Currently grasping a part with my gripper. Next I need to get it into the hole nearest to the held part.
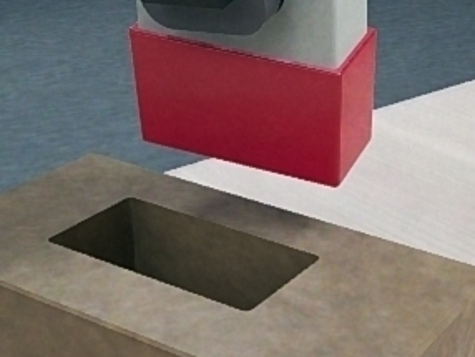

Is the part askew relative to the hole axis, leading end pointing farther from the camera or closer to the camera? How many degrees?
11° farther

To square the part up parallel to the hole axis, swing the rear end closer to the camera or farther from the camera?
Farther

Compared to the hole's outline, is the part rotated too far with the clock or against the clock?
against

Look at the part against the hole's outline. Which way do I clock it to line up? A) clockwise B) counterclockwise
A

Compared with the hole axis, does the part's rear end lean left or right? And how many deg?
2° left

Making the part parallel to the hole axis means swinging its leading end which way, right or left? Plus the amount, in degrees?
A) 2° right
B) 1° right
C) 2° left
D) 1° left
C

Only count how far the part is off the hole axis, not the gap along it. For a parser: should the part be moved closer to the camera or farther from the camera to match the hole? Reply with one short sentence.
It should be moved closer to the camera.

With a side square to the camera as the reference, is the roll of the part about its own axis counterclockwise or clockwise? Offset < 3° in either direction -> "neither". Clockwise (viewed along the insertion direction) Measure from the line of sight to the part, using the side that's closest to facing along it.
Clockwise

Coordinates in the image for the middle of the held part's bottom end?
(257,139)

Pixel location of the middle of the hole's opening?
(182,248)

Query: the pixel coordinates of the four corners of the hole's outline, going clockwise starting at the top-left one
(45,240), (129,196), (322,257), (248,312)

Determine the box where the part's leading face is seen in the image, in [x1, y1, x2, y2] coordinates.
[140, 95, 372, 189]

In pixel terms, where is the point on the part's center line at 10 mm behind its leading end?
(255,91)

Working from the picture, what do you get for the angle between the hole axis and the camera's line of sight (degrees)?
62

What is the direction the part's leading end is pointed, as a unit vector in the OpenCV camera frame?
[-0.02, 0.76, 0.65]

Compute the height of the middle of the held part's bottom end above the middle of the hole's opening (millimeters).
12.1

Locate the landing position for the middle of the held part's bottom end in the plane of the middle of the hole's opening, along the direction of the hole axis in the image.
(258,200)
